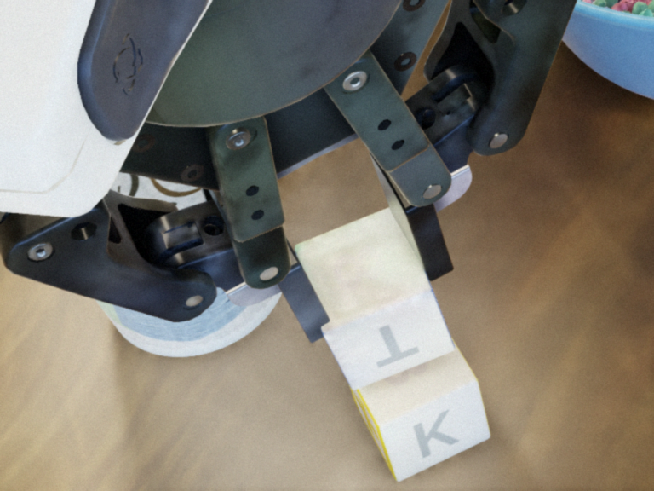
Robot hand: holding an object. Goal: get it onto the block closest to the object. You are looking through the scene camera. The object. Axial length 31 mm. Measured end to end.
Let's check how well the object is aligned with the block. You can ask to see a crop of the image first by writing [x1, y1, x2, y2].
[260, 200, 550, 490]
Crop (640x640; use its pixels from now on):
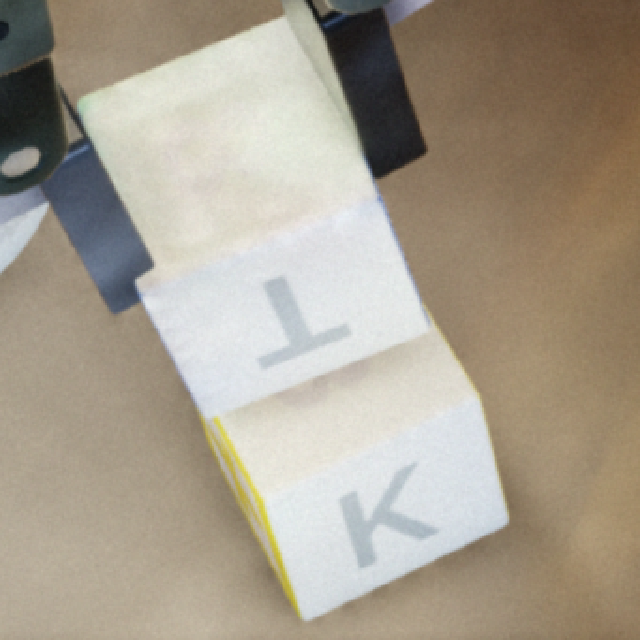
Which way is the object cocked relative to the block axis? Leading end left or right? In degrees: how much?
4.3° right
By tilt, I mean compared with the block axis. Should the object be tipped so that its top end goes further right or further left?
right
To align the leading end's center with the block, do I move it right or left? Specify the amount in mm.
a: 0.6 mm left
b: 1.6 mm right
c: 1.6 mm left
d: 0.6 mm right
b
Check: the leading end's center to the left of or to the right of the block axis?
Left
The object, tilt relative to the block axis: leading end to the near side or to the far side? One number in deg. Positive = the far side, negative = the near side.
5.7
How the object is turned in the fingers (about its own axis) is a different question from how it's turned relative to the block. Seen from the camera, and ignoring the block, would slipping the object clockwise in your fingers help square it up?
No
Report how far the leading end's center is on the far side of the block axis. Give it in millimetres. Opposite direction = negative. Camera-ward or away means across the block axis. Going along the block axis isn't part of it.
10.7
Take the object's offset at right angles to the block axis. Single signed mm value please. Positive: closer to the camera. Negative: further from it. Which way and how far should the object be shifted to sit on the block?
10.7
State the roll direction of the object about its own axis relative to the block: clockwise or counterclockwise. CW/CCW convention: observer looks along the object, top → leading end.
Clockwise
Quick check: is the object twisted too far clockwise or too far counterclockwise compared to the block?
clockwise
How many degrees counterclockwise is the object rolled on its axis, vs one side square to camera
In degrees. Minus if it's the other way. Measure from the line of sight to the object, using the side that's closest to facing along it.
-4.0
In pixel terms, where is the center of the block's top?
(322,362)
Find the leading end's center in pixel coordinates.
(284,281)
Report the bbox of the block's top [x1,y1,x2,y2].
[166, 228, 484, 503]
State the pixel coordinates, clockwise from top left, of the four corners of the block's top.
(166,329), (380,228), (484,397), (260,503)
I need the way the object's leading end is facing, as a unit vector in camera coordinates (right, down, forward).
[0.26, 0.53, 0.81]
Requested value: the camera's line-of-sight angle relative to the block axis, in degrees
36.4
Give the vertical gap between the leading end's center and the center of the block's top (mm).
3.8
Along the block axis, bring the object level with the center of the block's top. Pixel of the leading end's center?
(289,299)
